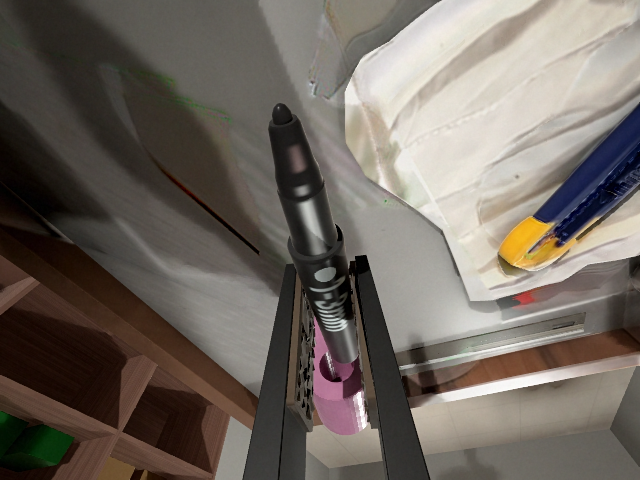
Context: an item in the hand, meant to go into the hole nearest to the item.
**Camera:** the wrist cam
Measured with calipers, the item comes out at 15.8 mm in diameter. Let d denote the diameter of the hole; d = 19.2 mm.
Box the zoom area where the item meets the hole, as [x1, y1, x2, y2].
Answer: [230, 220, 440, 430]
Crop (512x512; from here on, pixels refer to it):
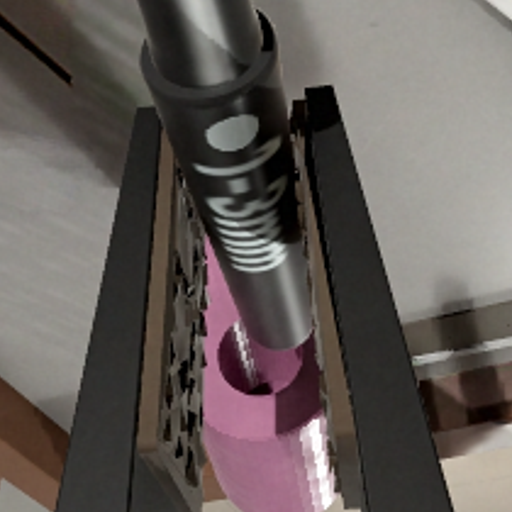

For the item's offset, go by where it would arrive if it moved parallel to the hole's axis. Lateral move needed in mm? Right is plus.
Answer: -5.9 mm

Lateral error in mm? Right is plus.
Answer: 5.9 mm

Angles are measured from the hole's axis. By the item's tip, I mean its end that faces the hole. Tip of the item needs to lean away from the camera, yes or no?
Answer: No

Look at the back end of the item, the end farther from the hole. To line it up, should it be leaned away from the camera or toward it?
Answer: Away
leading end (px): [279, 315]
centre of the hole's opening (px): [259, 352]
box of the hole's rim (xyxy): [217, 313, 302, 396]
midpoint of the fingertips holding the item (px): [245, 156]
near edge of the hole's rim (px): [267, 395]
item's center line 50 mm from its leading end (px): [249, 204]
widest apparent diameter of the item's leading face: 74 px
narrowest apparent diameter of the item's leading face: 72 px
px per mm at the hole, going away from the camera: 4.2
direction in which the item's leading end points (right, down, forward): [0.16, 0.65, 0.74]
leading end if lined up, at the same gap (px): [252, 319]
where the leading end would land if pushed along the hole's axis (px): [285, 348]
